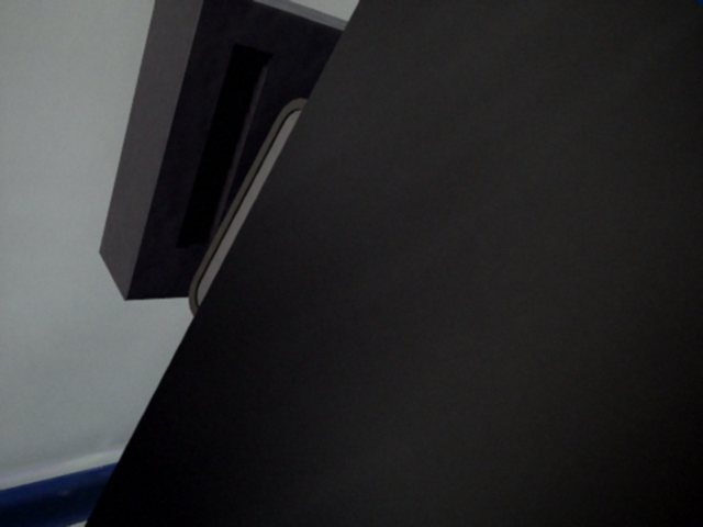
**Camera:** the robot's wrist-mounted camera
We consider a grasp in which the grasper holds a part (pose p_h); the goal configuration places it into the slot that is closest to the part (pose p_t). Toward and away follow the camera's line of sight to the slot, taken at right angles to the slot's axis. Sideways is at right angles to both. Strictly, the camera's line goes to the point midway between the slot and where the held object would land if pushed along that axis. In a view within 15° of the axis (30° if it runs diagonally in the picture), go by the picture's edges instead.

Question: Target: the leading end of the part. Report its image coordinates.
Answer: (247, 204)
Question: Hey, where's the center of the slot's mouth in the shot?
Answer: (221, 156)
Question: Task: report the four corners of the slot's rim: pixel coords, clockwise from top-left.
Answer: (234, 43), (273, 54), (211, 248), (175, 248)
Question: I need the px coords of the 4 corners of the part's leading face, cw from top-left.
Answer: (284, 102), (310, 116), (215, 294), (187, 289)
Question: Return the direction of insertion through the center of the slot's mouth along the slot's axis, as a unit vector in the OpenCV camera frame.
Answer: [-0.55, -0.56, 0.61]
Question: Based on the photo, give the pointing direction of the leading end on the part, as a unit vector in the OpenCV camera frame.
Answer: [-0.60, -0.51, 0.62]
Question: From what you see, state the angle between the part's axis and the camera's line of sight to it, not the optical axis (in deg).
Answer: 41 deg
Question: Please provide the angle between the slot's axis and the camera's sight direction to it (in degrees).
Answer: 36 deg
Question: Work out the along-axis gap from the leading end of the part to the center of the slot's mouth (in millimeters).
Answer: 35.1 mm
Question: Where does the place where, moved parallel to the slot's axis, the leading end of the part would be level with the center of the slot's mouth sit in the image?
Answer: (203, 154)
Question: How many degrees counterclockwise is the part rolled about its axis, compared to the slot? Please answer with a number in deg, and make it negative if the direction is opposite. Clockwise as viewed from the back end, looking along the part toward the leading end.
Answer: -14
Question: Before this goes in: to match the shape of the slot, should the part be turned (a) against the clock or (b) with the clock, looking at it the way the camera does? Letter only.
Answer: a
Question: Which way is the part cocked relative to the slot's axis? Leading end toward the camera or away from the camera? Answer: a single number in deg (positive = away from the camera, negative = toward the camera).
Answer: 1
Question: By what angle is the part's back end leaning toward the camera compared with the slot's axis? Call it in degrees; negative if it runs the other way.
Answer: 1
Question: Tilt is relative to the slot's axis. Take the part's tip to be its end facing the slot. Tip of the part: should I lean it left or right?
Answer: Right.
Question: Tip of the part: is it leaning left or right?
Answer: Left.
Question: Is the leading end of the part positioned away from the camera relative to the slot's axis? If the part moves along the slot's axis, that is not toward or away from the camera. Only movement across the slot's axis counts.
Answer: no
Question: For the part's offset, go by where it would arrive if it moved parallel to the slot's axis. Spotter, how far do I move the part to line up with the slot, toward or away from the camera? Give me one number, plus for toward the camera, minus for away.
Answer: -5.5 mm
